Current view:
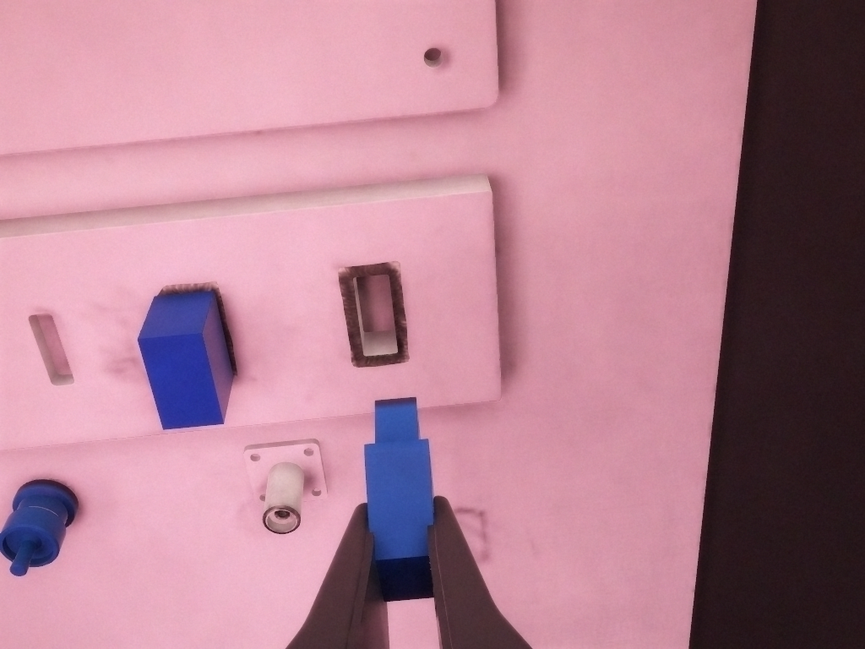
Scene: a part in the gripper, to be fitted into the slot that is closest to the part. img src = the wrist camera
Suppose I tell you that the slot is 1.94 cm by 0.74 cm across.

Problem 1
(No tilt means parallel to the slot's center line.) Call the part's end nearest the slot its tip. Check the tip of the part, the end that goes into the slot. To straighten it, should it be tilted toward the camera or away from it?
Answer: Away from it
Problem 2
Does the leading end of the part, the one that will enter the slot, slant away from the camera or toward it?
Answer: toward
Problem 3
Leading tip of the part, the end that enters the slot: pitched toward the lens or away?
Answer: Toward the lens
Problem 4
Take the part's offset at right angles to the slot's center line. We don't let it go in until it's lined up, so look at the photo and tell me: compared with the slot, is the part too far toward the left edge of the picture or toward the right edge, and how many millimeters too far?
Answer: Toward the right edge, 3.6 mm
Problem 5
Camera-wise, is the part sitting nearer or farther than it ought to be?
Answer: nearer
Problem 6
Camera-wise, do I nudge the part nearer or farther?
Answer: farther
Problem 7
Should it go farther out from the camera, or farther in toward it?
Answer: Farther out from the camera, 3.3 mm.
